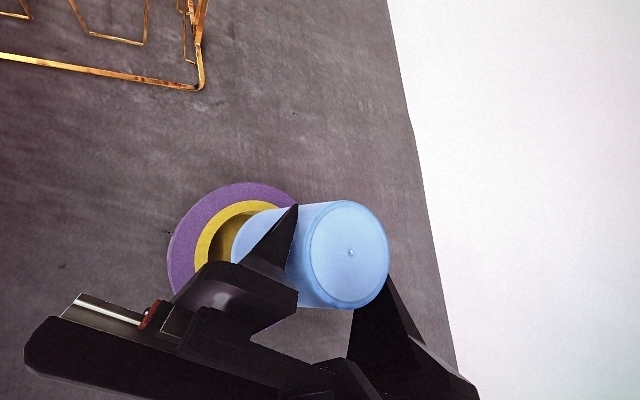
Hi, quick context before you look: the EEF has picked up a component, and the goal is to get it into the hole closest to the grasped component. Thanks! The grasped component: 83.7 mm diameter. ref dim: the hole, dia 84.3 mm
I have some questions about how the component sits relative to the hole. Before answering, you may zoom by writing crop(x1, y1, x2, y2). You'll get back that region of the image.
crop(190, 130, 420, 360)
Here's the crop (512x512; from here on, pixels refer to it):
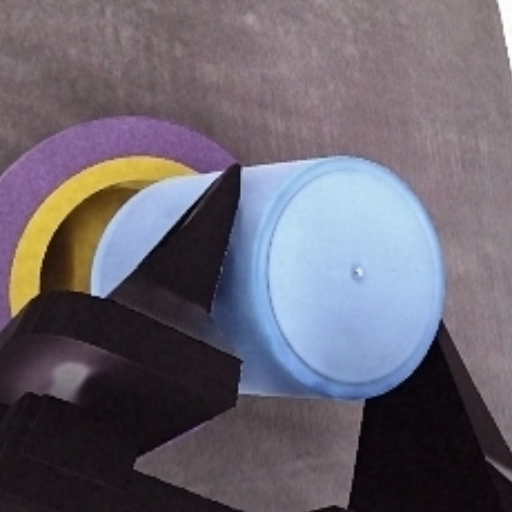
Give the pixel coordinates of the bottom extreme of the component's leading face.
(186, 388)
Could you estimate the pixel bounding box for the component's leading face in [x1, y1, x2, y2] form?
[89, 175, 287, 388]
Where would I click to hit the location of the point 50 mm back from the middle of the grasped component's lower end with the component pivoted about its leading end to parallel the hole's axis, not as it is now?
(260, 282)
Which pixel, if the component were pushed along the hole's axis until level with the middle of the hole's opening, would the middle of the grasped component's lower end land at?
(175, 275)
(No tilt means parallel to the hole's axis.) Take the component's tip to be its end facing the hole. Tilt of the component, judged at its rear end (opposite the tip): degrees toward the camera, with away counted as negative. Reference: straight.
3°
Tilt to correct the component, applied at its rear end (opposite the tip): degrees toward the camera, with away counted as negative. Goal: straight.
-3°
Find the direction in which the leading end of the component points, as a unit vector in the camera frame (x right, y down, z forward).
[-0.50, 0.20, 0.84]
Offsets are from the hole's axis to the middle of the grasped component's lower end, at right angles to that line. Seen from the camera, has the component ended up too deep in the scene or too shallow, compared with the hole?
Too deep
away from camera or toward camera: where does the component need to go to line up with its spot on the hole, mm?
toward camera, 13.2 mm
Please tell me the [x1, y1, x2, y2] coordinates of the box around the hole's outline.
[39, 179, 233, 381]
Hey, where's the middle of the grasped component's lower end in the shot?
(198, 277)
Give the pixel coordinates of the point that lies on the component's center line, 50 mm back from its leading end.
(253, 275)
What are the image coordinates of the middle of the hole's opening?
(146, 276)
